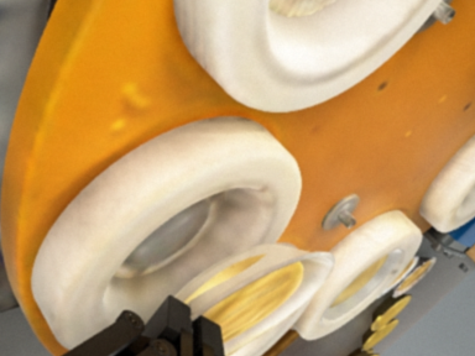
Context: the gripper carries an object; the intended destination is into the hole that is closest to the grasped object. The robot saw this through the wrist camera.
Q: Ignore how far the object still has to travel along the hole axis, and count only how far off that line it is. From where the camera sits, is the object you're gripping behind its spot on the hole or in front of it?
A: Behind
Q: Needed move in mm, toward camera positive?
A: 5 mm
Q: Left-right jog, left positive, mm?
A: 4 mm
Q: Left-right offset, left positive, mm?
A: -4 mm
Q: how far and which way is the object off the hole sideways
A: 4 mm right
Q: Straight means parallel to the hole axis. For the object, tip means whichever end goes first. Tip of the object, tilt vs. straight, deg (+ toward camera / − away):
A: 3°
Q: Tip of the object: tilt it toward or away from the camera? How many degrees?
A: Away, 3°
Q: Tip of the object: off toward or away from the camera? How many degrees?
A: Toward, 3°
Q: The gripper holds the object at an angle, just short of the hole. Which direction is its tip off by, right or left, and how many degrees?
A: Right, 6 degrees
